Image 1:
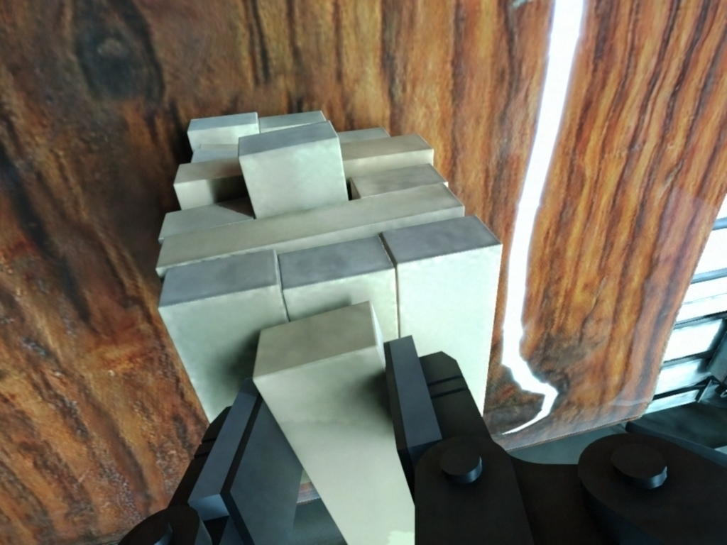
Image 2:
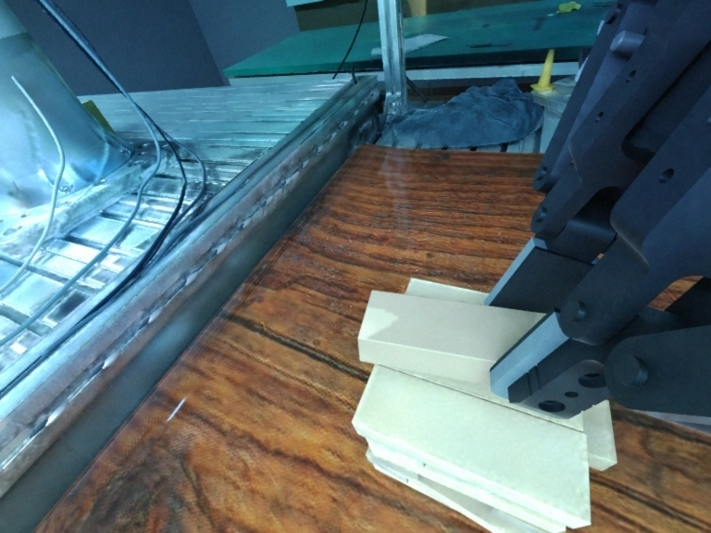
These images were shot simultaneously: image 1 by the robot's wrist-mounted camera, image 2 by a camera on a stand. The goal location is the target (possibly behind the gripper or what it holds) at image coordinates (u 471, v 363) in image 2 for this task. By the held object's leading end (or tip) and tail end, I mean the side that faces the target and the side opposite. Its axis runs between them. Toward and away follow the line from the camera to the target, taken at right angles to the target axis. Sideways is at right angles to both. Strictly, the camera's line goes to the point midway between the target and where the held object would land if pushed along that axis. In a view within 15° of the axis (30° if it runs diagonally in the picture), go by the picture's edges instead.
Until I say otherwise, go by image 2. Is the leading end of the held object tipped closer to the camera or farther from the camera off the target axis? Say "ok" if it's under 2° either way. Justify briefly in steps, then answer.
If it were straight, the held object would be seen about 29° from end-on
It's seen about 36° from end-on
Its tail end leans 36 - 29 = 7° farther from the camera, so its leading end points closer to the camera
Answer: closer

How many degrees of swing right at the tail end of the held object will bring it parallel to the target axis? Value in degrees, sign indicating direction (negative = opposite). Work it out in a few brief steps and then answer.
Leading end at (460, 351)
10 mm back along its center line: (464, 335)
If it were straight, that would be at (462, 338)
The difference has a component of 1.9 px right
At about 2.93 px/mm, that's 1.9 / 2.93 = 0.6 mm
Its tail end leans asin(0.6 / 10) = 3° that way, so its leading end points left
Answer: -3

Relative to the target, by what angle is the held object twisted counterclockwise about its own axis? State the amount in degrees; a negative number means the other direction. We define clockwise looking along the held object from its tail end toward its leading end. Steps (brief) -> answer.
Across its leading end, its midline runs from (366, 335) to (567, 369)
Matched to the target, that would run from (371, 323) to (570, 386)
So it's rolled about 10° counterclockwise
Answer: 10
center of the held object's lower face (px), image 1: (361, 424)
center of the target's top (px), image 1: (355, 393)
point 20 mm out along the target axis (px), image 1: (372, 461)
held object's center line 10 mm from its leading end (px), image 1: (364, 458)
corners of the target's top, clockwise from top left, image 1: (279, 289), (396, 267), (405, 461), (325, 482)
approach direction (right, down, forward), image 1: [-0.21, -0.56, 0.80]
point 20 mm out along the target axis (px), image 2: (476, 336)
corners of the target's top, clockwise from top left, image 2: (392, 314), (582, 363), (585, 433), (372, 362)
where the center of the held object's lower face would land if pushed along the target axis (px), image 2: (459, 359)
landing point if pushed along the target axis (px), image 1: (356, 404)
